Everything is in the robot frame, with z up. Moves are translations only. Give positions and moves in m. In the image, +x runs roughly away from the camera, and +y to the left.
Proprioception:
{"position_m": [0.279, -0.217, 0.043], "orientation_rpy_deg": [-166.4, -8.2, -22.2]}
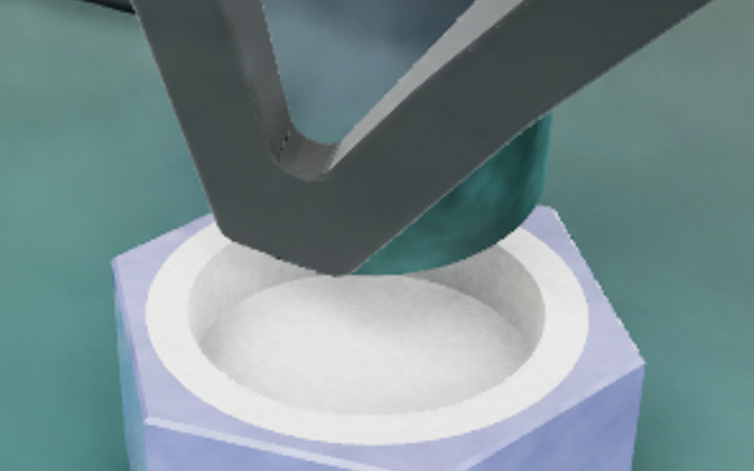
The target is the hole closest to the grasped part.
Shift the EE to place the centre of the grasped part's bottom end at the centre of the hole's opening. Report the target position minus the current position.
[-0.010, 0.002, -0.012]
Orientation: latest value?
[-166.4, -8.2, -22.2]
